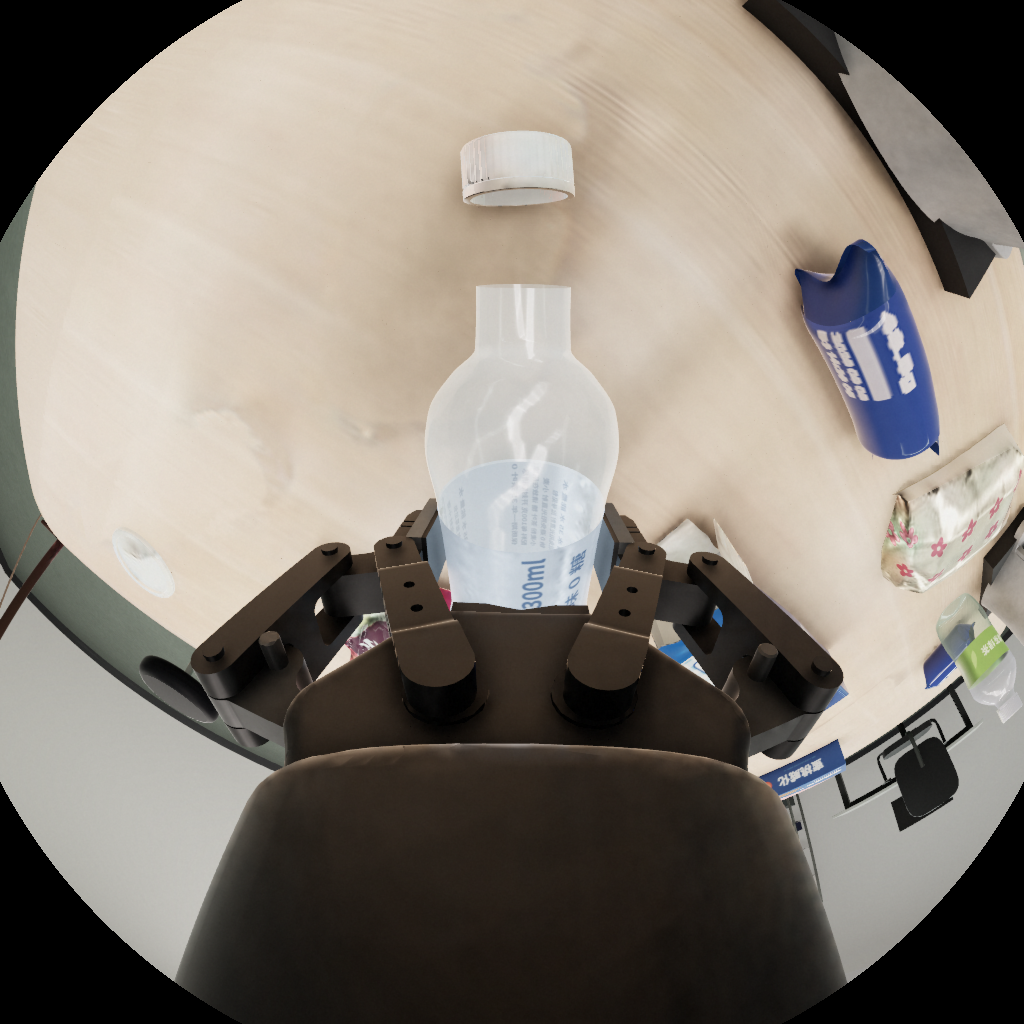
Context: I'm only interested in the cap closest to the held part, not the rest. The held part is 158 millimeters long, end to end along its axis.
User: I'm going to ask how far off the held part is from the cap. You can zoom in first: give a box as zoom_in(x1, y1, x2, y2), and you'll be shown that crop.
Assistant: zoom_in(300, 100, 750, 550)
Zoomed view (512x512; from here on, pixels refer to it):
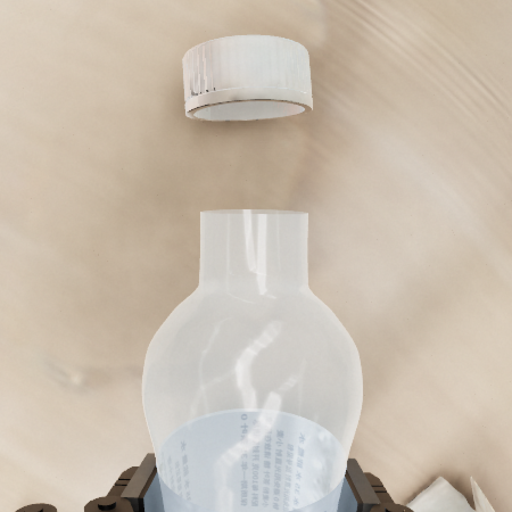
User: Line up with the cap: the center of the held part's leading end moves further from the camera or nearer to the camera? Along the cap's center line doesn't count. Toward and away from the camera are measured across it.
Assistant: Further
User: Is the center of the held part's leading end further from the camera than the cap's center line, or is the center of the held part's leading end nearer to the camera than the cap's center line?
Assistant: Nearer
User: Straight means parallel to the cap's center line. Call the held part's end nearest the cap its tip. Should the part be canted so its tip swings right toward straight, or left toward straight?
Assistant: Left
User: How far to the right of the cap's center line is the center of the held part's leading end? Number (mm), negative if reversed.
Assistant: -0.3
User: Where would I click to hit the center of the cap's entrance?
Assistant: [249, 111]
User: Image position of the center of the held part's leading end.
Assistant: [254, 211]
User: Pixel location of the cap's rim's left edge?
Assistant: [194, 115]
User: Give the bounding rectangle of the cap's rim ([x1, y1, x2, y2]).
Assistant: [194, 100, 304, 119]
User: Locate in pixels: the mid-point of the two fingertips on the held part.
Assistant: [250, 484]
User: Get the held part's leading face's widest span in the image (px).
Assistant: 107
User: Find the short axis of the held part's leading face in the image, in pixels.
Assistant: 4
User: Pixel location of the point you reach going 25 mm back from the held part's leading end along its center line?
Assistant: [253, 308]
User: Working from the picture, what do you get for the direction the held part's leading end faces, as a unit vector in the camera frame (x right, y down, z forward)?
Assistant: [0.00, -0.82, -0.57]
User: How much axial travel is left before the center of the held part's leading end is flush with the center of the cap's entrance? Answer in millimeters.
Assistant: 26.9 mm
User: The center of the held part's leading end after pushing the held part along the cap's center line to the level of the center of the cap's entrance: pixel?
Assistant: [247, 105]
